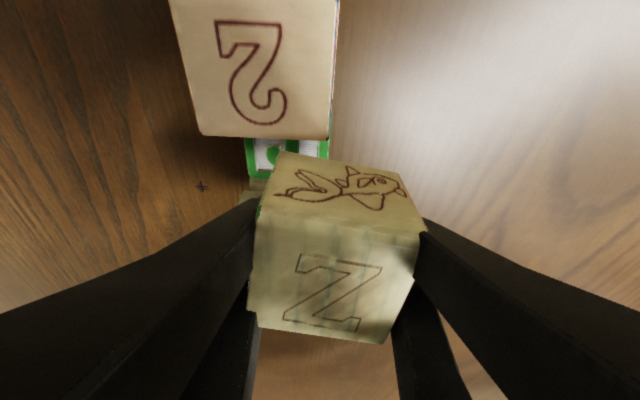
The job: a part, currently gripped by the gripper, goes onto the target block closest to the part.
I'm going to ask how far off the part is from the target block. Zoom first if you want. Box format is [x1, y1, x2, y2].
[100, 60, 420, 380]
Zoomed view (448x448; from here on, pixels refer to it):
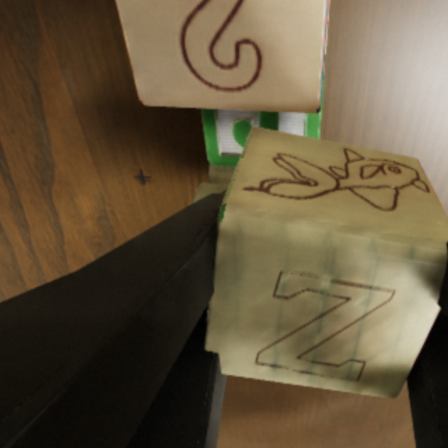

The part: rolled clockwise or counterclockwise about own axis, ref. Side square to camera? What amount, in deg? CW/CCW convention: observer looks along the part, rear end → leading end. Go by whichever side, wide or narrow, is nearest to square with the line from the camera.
13° clockwise

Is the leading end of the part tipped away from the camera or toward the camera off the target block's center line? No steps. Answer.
away

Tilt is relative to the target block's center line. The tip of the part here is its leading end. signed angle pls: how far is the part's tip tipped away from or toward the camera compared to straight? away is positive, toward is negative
+10°

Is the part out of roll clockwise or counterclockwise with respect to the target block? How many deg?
9° clockwise

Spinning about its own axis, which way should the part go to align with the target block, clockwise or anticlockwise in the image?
It should go anticlockwise.

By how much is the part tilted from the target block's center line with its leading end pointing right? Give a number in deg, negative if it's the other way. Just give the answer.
+1

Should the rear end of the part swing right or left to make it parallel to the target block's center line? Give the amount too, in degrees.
1° right

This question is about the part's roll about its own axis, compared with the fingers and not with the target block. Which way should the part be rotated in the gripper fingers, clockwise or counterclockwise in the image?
Counterclockwise

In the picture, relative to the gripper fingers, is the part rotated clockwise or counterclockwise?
It's rotated clockwise.
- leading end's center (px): (318, 208)
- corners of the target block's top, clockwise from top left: (192, 58), (326, 65), (318, 172), (207, 167)
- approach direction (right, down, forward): [0.02, -0.63, 0.77]
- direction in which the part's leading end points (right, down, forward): [0.02, -0.49, 0.87]
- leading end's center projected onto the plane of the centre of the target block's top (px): (319, 129)
